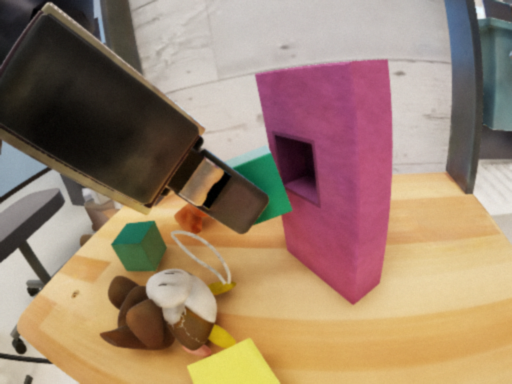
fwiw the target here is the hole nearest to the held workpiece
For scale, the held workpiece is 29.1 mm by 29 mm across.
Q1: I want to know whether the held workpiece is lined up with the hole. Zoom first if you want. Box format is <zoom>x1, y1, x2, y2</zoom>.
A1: <zoom>240, 100, 380, 240</zoom>
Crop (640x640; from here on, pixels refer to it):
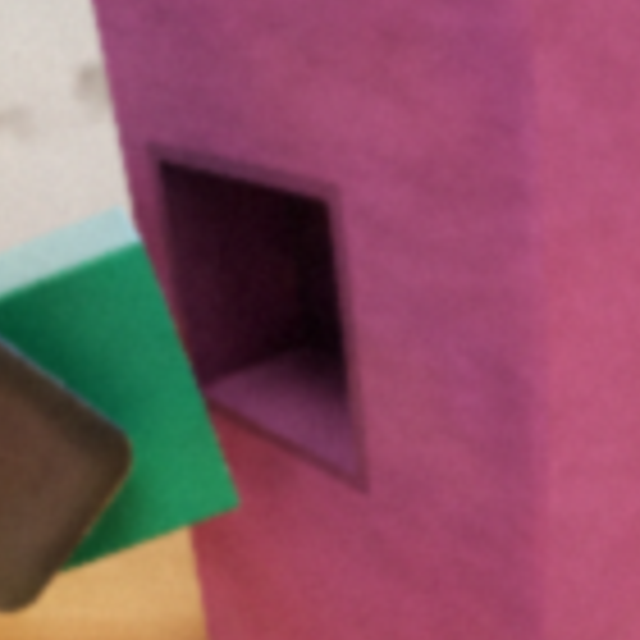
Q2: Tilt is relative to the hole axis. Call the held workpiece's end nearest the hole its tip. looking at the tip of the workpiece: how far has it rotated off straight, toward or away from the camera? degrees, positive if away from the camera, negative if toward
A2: -26°
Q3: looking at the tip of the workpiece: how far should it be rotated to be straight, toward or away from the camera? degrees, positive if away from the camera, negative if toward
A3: +26°
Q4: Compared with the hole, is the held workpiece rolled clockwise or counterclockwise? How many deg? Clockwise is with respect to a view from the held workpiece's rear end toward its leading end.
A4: counterclockwise, 11°
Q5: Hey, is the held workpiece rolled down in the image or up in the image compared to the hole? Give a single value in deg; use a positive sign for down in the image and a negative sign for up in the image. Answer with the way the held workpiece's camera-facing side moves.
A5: -11
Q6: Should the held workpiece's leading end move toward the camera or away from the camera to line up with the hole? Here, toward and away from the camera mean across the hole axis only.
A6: toward
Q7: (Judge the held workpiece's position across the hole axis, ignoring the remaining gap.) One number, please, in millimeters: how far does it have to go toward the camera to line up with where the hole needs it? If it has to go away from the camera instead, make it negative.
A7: +3 mm
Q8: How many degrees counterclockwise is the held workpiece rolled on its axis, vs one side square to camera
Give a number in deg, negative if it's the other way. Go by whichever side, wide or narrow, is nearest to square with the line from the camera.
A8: -15
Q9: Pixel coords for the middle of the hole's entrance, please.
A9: (254, 309)
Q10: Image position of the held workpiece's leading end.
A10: (177, 343)
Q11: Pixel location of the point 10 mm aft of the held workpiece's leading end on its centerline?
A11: (92, 376)
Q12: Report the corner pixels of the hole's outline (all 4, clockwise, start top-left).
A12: (157, 159), (327, 201), (356, 475), (197, 391)
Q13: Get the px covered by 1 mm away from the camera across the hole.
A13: 4.7
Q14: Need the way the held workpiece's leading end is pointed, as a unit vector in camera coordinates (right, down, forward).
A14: [0.93, -0.36, -0.09]
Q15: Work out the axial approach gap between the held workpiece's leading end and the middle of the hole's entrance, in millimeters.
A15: 9 mm
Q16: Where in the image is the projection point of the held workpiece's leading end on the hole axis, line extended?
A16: (188, 336)
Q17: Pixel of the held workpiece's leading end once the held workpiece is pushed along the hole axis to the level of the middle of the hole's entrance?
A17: (243, 316)
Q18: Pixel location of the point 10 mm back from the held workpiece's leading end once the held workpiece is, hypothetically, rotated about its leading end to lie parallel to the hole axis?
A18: (99, 375)
